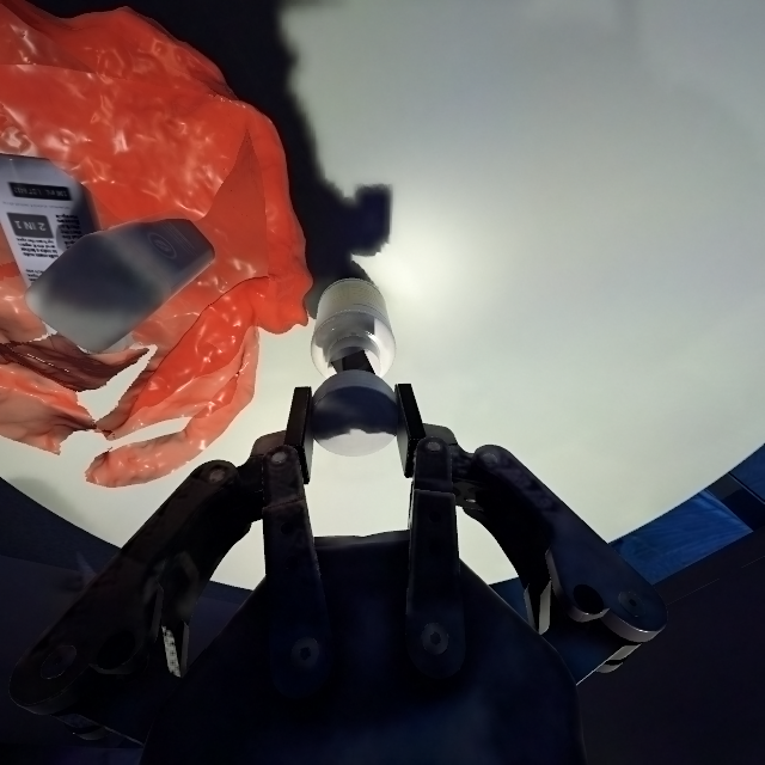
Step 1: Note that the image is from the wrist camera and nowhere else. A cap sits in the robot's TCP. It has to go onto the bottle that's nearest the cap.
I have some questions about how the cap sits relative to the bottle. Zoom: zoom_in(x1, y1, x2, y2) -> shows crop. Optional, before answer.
zoom_in(280, 270, 460, 450)
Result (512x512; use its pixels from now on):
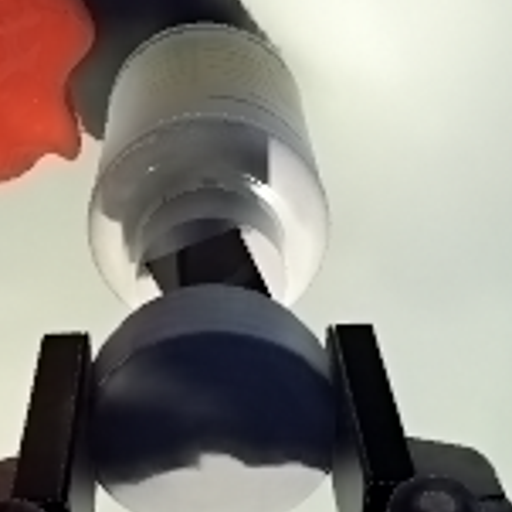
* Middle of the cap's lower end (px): (212, 378)
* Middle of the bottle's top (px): (211, 285)
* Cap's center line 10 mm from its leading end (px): (213, 417)
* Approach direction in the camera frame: [-0.08, -0.56, 0.82]
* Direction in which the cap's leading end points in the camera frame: [-0.09, -0.55, 0.83]
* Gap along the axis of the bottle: 45.0 mm
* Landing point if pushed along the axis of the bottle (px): (208, 243)
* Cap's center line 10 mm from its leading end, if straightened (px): (213, 417)
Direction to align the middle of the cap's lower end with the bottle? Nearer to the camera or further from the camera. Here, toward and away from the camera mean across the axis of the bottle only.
Further
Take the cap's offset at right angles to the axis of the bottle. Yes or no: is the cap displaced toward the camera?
Yes
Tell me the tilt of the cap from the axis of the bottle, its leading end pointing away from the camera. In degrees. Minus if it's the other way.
1.1
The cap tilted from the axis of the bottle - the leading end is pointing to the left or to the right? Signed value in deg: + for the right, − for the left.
-0.2
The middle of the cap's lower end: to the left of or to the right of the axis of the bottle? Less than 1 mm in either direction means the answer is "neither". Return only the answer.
neither
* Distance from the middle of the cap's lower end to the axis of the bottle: 10.0 mm
